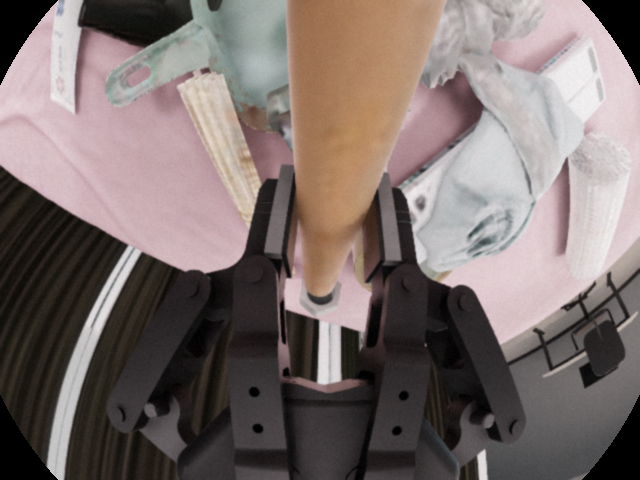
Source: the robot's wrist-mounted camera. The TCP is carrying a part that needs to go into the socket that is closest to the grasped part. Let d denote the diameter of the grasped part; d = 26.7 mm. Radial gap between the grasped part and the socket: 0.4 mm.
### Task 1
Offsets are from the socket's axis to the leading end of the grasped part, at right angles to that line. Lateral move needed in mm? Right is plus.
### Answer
2.6 mm
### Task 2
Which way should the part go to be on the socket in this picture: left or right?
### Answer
right
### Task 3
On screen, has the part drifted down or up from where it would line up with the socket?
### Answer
Up
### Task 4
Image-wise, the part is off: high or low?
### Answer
High
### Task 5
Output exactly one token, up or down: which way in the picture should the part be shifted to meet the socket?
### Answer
down
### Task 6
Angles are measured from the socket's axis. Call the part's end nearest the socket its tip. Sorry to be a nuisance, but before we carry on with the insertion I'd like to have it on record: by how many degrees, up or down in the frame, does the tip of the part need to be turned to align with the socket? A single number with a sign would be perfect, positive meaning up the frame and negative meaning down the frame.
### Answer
-3°
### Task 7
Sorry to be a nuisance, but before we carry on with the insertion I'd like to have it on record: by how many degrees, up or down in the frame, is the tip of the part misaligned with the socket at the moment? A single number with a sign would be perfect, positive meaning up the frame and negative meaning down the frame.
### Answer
+3°
